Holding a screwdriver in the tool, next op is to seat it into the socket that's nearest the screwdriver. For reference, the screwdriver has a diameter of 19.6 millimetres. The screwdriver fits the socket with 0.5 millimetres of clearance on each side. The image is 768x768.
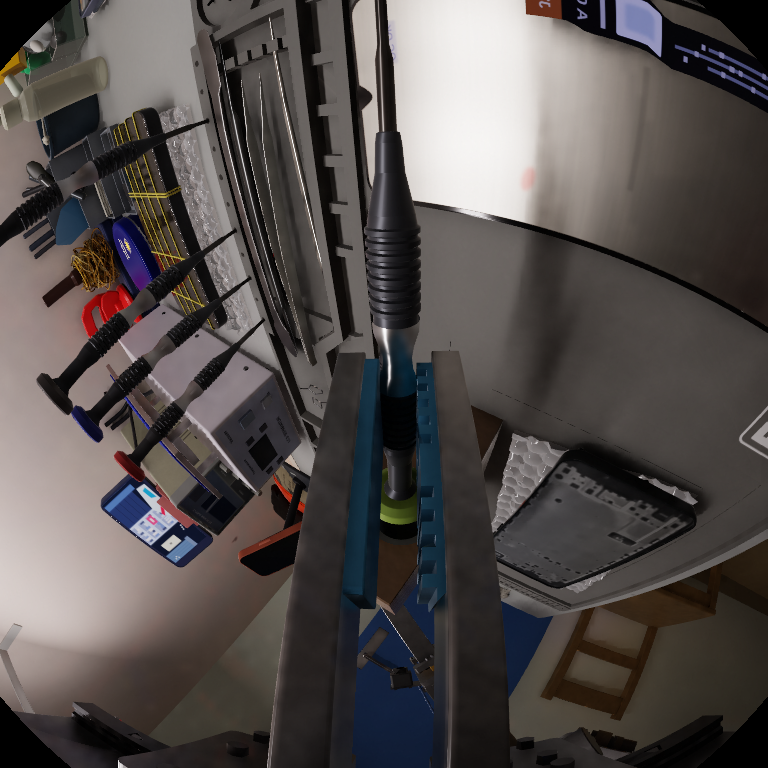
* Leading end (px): (400, 498)
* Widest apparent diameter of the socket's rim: 56 px
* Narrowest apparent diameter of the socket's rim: 51 px
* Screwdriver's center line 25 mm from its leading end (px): (399, 442)
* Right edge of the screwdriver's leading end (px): (432, 496)
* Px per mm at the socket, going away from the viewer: 2.5
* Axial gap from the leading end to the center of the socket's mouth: 23 mm
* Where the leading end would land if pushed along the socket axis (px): (401, 522)
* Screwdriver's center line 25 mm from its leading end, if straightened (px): (398, 458)
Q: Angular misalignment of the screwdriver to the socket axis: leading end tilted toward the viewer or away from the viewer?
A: Toward
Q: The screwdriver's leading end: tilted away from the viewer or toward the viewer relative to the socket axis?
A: Toward
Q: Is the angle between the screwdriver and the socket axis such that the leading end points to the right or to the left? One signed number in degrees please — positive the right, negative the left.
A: -1.2
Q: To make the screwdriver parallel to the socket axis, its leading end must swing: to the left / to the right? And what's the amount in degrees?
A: 1.2 degrees right
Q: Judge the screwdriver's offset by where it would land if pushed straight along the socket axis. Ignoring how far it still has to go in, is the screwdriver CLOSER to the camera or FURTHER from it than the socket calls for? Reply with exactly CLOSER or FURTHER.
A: CLOSER
